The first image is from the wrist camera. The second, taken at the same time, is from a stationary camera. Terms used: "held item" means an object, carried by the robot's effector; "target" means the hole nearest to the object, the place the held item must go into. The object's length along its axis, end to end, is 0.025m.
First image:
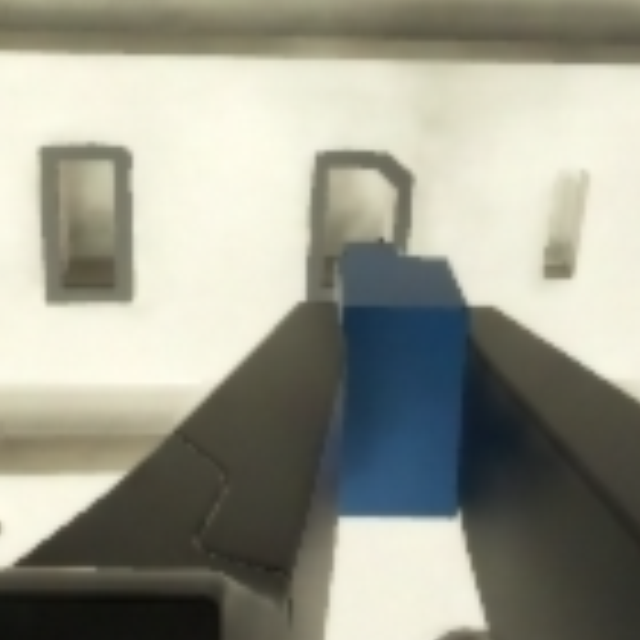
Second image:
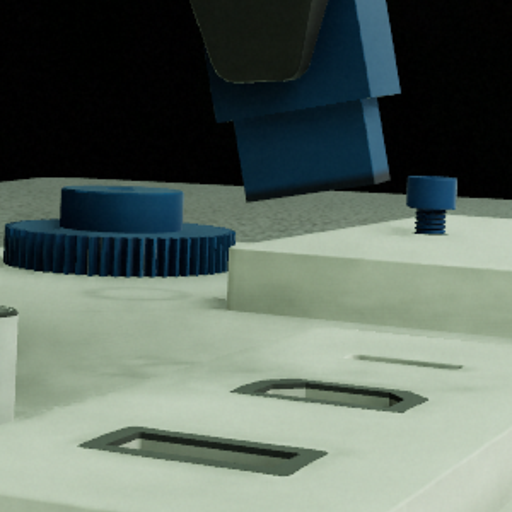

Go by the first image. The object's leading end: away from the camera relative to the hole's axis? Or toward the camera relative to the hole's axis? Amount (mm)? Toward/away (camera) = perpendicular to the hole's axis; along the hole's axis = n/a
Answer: 2.4 mm toward

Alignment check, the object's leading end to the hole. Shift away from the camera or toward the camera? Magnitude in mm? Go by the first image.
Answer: 2.4 mm away

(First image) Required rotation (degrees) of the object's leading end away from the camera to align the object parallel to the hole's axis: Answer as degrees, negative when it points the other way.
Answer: -12

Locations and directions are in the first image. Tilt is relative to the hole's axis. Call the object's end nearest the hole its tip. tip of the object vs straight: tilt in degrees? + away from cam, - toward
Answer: +12°

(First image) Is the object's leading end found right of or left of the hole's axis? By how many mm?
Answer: 0.2 mm left

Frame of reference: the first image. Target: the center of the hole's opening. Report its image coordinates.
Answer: [359, 228]

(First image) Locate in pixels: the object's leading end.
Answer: [380, 314]

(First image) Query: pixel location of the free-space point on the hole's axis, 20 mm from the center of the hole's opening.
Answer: [379, 306]

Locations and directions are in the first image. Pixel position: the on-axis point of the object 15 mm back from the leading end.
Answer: [391, 368]

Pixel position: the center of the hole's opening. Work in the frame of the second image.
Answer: [333, 393]

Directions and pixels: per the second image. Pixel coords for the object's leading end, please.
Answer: [322, 190]

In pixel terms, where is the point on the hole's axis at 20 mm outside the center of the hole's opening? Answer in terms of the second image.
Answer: [339, 235]

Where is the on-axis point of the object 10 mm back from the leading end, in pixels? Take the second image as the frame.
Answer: [309, 112]

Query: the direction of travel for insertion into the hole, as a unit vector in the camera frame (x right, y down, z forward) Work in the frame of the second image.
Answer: [-0.04, 1.00, -0.01]

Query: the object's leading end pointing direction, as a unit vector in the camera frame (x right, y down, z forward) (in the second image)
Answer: [0.16, 0.99, -0.01]

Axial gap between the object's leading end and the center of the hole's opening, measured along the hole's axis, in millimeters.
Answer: 25.6 mm

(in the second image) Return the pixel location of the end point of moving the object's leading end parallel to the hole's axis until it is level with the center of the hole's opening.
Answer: [314, 392]

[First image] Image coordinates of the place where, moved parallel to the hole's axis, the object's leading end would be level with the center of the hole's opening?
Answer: [354, 214]
